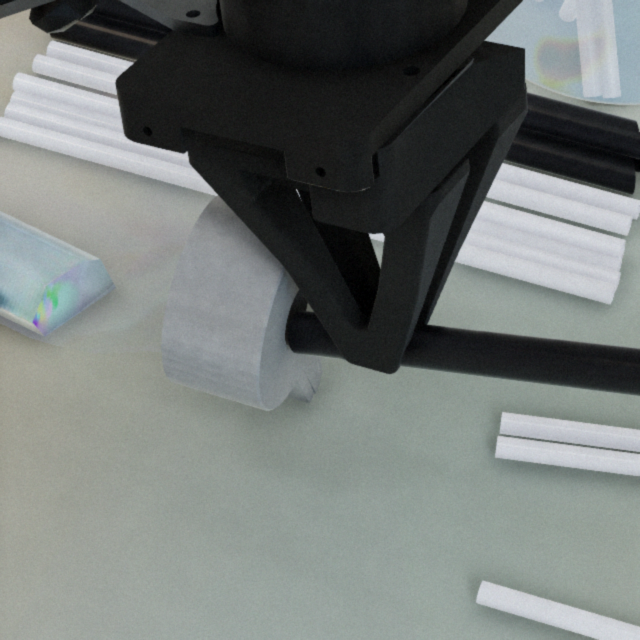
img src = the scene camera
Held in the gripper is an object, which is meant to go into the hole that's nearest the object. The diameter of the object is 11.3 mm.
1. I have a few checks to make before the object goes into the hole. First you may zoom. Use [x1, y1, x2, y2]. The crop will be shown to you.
[230, 230, 420, 420]
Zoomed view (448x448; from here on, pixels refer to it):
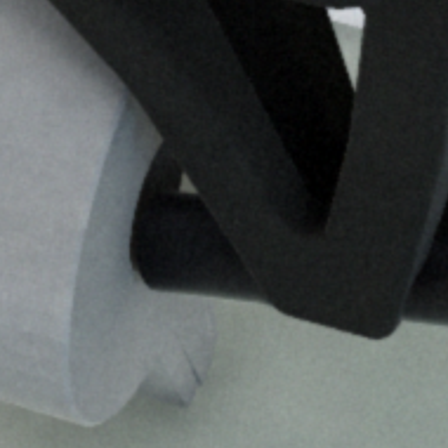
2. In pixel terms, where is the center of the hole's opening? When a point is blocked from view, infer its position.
(157, 201)
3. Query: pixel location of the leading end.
(165, 241)
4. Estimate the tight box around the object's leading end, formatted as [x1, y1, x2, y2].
[136, 190, 193, 291]
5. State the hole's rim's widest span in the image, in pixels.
147 px
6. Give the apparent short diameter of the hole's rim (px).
38 px
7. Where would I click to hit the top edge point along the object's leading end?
(173, 190)
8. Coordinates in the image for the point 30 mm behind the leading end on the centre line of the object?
(394, 268)
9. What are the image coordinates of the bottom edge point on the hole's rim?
(136, 272)
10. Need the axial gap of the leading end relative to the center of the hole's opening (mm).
2.3 mm
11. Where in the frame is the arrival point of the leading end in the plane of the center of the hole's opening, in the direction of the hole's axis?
(145, 235)
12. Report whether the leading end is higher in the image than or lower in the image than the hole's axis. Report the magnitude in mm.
Lower, 4.0 mm
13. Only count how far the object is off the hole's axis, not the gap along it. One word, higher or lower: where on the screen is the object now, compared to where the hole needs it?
lower
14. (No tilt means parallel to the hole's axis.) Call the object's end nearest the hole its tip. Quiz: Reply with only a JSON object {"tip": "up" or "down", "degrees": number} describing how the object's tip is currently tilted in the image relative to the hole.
{"tip": "down", "degrees": 8.0}
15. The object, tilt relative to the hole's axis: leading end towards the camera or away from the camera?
Away
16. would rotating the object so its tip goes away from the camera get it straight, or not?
no
